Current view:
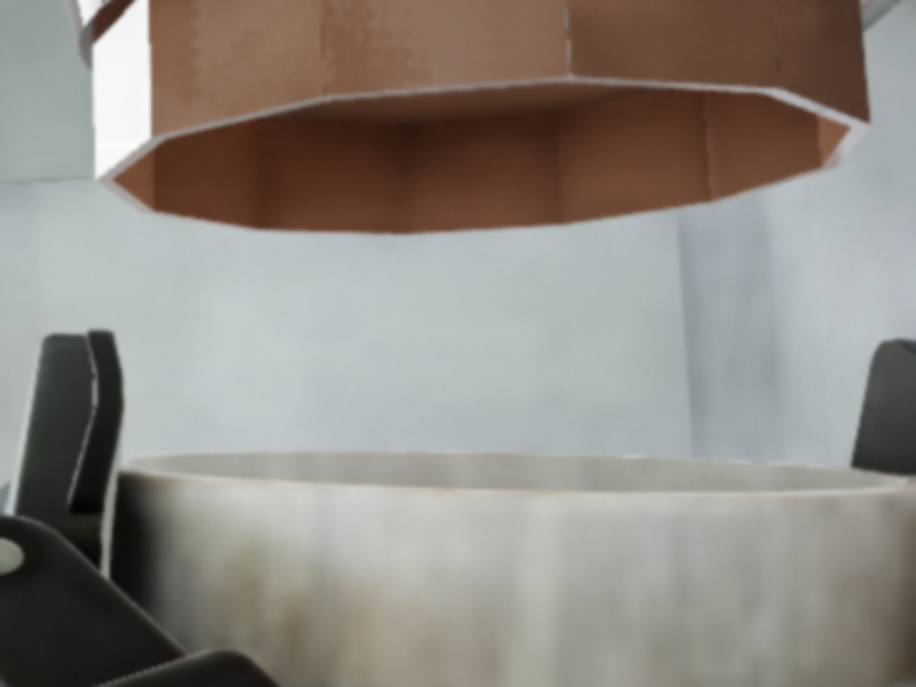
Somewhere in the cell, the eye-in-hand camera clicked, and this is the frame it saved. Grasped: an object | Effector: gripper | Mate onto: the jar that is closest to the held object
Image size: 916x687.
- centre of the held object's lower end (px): (495, 467)
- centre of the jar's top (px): (467, 173)
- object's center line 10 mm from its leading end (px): (495, 578)
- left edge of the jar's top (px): (106, 196)
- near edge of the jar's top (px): (460, 82)
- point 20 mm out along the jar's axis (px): (478, 394)
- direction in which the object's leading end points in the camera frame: [0.01, -1.00, 0.06]
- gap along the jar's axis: 2.6 cm
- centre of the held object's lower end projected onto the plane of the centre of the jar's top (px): (480, 183)

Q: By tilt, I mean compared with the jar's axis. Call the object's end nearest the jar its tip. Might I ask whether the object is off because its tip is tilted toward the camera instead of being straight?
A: Yes

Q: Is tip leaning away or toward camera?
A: toward

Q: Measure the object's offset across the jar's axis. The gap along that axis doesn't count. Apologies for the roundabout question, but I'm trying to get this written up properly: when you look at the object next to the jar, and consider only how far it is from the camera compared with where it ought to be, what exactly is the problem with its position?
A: It's too far from the camera

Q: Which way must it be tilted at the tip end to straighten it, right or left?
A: left
